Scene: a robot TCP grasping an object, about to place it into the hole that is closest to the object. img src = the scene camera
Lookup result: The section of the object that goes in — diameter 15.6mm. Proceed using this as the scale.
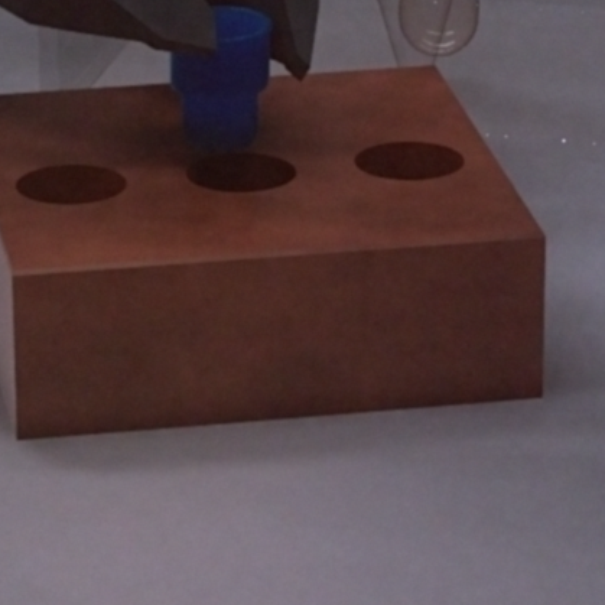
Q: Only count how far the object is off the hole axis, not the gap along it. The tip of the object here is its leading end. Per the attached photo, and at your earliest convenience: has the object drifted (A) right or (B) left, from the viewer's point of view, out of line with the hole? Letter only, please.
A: B
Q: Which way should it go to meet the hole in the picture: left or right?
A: Right
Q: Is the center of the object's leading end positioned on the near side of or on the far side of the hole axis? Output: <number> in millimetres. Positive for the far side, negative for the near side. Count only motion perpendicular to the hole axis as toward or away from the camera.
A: 7.7
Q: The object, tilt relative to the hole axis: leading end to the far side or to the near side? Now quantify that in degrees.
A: 1° to the far side
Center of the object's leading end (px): [220, 141]
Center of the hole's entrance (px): [241, 172]
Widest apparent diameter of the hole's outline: 111 px
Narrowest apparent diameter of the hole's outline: 39 px
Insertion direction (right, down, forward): [0.02, 0.92, 0.40]
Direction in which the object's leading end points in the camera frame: [0.02, 0.91, 0.41]
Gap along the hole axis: 2.3 mm
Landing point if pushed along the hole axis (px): [220, 155]
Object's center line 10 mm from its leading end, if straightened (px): [219, 81]
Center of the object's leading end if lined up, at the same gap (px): [241, 158]
